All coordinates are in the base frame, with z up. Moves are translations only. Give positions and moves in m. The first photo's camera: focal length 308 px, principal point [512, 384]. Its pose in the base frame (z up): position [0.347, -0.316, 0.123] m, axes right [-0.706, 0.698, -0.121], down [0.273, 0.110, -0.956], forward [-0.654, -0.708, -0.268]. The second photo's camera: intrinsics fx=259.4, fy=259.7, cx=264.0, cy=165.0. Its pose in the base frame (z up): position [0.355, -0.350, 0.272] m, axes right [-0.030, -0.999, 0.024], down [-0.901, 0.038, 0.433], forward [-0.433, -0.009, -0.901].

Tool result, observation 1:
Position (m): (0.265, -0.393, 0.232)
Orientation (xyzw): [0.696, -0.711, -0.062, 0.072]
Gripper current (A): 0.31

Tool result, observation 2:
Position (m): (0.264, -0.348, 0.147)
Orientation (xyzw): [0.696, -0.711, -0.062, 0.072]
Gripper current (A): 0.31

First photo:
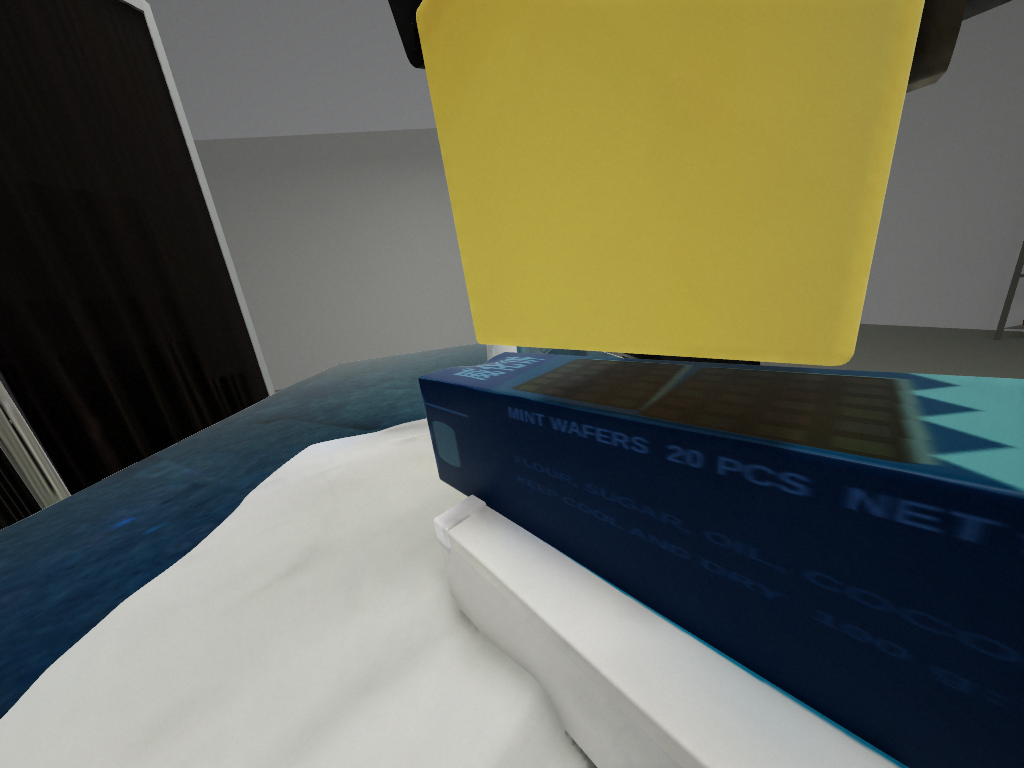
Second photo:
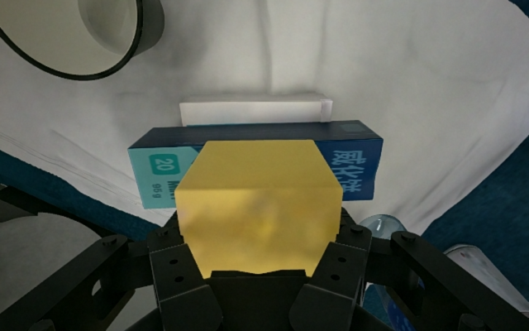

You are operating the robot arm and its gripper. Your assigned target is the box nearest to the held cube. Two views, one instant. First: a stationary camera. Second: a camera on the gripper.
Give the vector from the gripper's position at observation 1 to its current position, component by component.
(-0.001, 0.045, -0.085)
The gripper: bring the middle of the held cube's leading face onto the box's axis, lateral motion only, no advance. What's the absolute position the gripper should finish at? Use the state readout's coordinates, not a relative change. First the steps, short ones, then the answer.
Now at (0.264, -0.348, 0.147)
Move by (0.000, 0.002, 0.000)
x: 0.264 + 0.000 = 0.264
y: -0.348 + 0.002 = -0.346
z: 0.147 + 0.000 = 0.147
Answer: (0.264, -0.346, 0.147)
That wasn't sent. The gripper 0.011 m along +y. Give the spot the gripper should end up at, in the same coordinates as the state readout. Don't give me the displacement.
(0.264, -0.337, 0.147)
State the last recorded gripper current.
0.31 A
